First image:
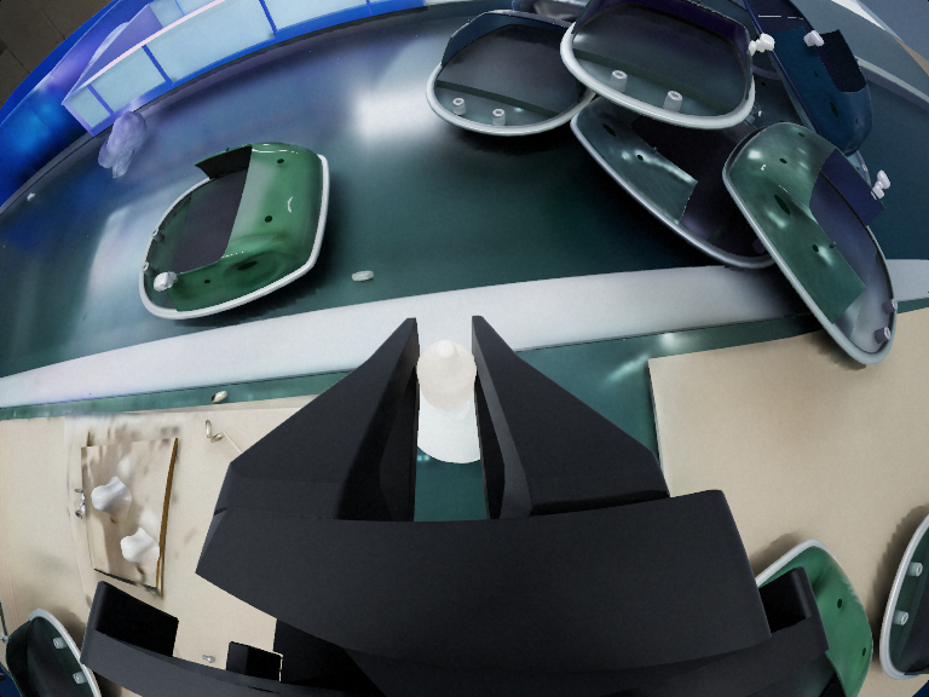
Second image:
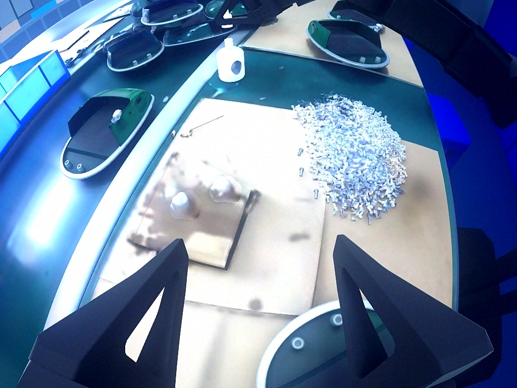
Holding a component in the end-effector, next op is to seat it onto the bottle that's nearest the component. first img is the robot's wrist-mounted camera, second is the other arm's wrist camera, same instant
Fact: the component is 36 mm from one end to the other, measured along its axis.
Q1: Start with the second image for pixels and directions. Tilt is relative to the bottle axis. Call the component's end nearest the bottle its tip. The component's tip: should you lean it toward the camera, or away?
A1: away
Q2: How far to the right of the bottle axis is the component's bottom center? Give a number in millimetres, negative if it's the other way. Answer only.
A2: 0.3
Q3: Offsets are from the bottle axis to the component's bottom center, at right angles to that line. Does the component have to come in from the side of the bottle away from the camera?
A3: Yes
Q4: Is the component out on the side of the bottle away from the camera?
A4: Yes
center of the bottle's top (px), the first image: (448, 399)
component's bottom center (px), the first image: (447, 383)
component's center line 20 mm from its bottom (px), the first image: (444, 365)
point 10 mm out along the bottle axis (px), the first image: (445, 394)
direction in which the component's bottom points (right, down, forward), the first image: [0.00, 0.32, 0.95]
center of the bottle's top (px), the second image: (228, 39)
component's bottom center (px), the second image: (227, 26)
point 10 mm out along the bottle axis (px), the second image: (227, 33)
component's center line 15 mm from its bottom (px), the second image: (226, 17)
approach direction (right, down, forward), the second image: [0.03, 0.52, 0.85]
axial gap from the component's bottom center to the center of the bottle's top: 22.4 mm
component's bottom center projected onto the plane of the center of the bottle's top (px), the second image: (228, 38)
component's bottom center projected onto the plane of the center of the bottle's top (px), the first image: (454, 396)
